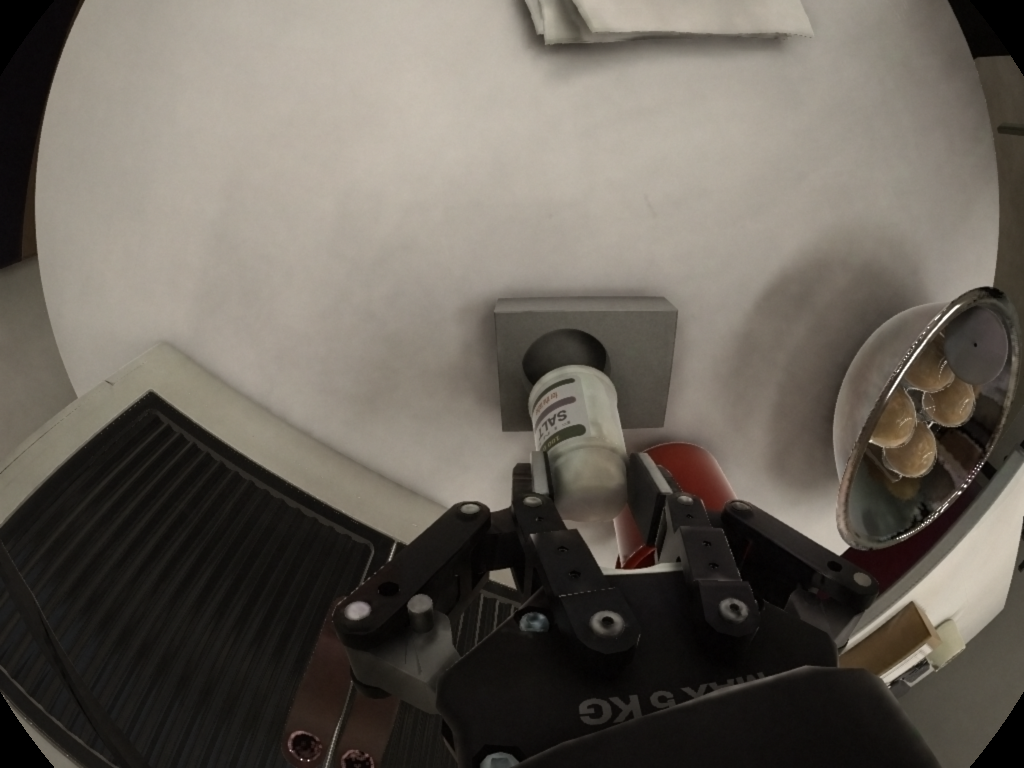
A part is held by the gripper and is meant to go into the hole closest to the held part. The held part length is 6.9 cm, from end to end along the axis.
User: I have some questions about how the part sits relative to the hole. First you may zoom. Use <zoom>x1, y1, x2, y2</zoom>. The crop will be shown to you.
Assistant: <zoom>440, 320, 710, 590</zoom>
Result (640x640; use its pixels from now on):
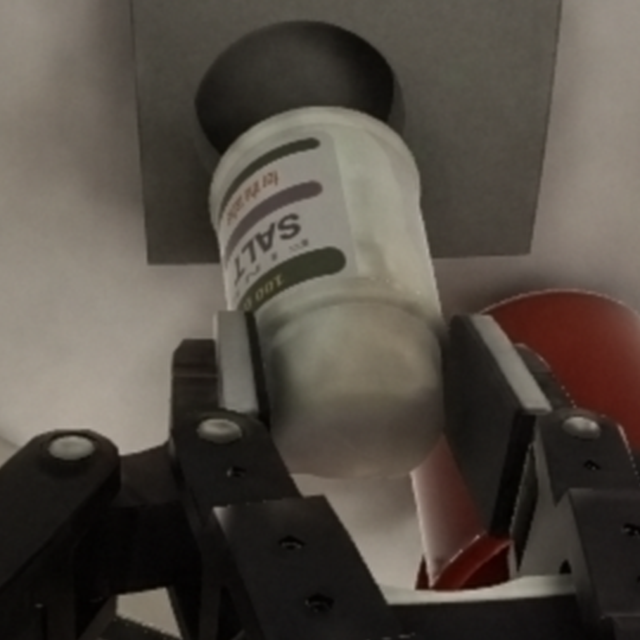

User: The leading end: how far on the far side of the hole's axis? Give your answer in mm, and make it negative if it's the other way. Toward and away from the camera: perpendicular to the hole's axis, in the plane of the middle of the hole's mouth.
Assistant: 14

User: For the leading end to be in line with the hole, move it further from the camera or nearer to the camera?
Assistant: nearer

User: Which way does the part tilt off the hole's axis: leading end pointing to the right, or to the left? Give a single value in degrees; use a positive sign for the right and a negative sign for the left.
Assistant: -1

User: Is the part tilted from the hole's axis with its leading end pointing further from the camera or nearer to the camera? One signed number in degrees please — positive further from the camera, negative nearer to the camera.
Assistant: -8

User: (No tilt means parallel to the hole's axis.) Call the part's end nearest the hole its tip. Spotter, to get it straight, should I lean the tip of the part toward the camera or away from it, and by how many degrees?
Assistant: Away from the camera, 8°

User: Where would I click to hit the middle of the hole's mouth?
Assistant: (299,122)

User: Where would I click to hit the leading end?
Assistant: (314,193)

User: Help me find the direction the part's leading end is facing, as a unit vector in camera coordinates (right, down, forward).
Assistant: [-0.01, -0.57, 0.82]

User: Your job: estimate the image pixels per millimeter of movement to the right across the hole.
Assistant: 4.7

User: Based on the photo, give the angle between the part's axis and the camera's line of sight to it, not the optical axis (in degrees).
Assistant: 38°

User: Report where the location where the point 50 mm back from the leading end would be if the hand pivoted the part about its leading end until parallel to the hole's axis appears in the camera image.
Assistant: (337,337)

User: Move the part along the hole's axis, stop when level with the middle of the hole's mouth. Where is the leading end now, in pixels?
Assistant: (311,179)
